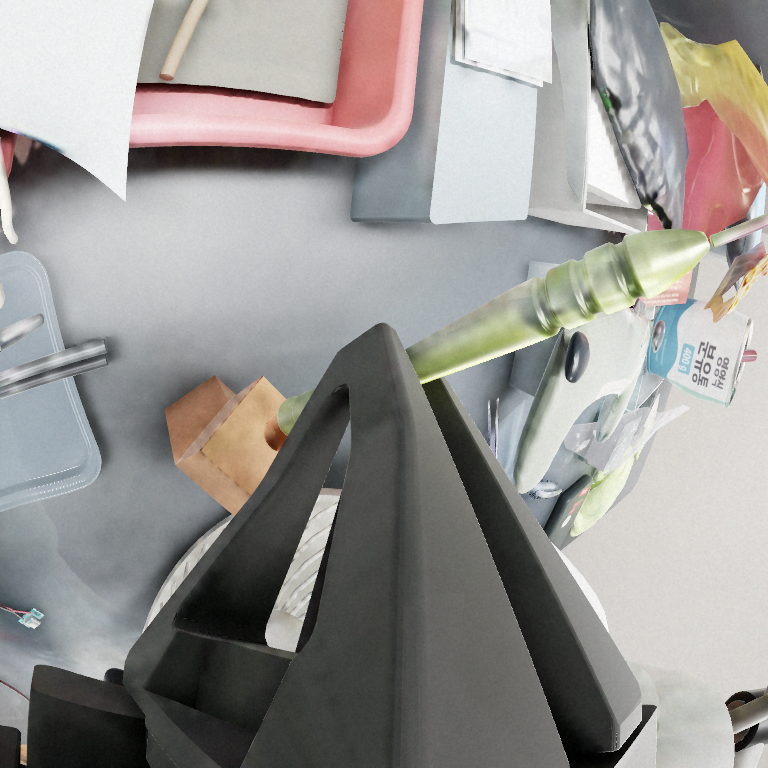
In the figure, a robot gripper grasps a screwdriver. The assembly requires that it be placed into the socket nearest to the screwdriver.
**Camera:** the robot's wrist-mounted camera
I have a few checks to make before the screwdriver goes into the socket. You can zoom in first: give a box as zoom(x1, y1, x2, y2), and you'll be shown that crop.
zoom(230, 360, 350, 480)
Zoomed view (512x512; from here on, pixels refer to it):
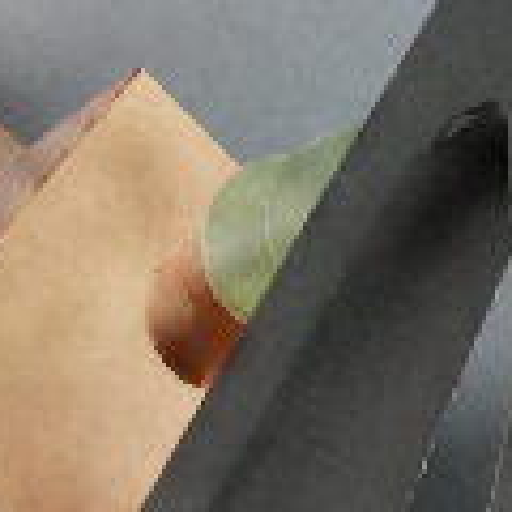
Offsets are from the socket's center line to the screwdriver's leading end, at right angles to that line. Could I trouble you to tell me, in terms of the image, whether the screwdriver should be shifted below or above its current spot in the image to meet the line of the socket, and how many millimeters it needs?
Below, 2 mm
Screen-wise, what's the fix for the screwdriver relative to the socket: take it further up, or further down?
Take it further down on the screen.
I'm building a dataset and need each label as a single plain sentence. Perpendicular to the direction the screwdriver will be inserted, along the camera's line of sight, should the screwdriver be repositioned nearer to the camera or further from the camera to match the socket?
It should be repositioned further from the camera.
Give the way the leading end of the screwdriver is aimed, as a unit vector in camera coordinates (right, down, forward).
[-0.69, 0.29, 0.66]
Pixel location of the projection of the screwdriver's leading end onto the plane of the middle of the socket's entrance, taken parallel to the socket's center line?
(159, 301)
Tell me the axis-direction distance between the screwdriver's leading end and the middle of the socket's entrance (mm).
15 mm
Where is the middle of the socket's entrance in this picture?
(217, 311)
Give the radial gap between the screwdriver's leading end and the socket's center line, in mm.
5 mm
